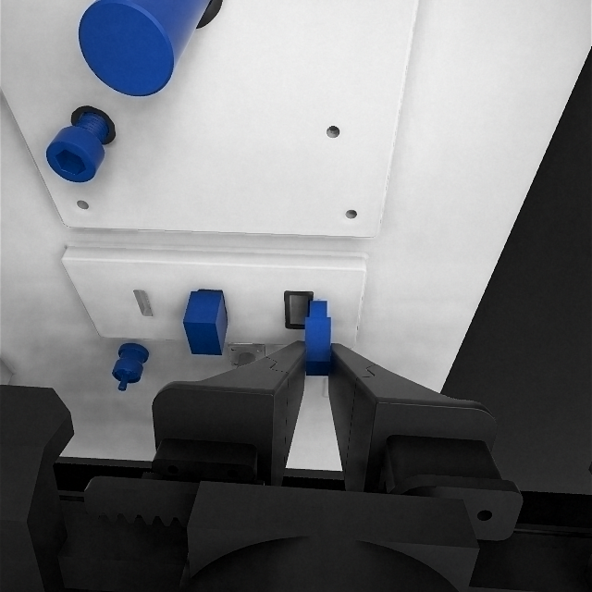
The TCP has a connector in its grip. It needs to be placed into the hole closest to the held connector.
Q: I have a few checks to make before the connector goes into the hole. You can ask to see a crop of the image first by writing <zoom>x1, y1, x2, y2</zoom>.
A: <zoom>250, 270, 360, 380</zoom>
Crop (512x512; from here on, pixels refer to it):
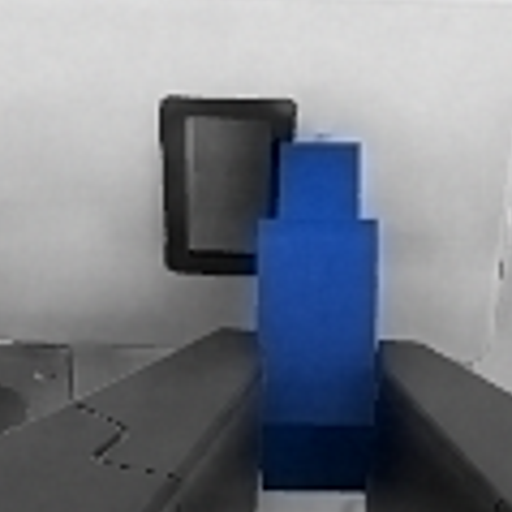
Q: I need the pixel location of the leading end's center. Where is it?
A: (322, 213)
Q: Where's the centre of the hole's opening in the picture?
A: (227, 191)
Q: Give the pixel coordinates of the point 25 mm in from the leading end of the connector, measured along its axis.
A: (316, 451)
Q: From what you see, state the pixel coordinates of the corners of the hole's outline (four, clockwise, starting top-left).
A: (184, 116), (272, 119), (268, 260), (186, 257)
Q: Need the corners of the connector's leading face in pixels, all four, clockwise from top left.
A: (280, 143), (359, 142), (362, 278), (288, 278)
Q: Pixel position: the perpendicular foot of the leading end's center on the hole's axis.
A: (226, 211)
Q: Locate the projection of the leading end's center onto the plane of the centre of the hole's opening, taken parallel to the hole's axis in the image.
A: (323, 192)
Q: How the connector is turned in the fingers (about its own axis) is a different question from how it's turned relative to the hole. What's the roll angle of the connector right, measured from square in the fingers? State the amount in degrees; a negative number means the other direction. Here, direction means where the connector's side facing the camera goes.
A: -5.0
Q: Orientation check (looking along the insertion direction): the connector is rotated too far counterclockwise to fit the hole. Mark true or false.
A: True
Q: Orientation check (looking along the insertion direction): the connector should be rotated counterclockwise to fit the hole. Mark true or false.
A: False
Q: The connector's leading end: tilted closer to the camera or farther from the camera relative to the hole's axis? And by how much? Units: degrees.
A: Farther, 1.2°
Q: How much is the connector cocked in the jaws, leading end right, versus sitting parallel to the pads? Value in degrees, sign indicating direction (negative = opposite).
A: -0.5
